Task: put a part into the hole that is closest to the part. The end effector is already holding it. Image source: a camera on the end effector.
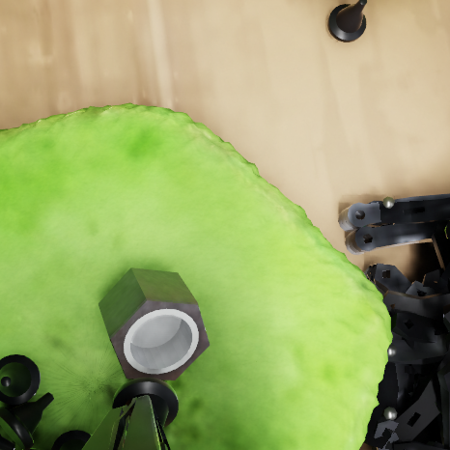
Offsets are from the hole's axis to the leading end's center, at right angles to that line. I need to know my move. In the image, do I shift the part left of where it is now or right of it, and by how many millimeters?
Right of it, 10 mm

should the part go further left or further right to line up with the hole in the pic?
further right

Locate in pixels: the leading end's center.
(144,400)

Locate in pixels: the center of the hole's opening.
(161,342)

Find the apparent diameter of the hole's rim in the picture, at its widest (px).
65 px

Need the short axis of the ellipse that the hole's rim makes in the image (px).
51 px

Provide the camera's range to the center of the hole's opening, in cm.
14.4 cm

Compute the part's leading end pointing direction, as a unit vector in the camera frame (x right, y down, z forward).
[-0.05, -0.47, 0.88]

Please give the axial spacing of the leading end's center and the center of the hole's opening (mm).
17 mm

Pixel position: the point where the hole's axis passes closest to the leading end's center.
(180,382)

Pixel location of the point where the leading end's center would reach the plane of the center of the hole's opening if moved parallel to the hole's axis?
(129,359)

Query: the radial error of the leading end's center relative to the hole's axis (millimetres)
10 mm
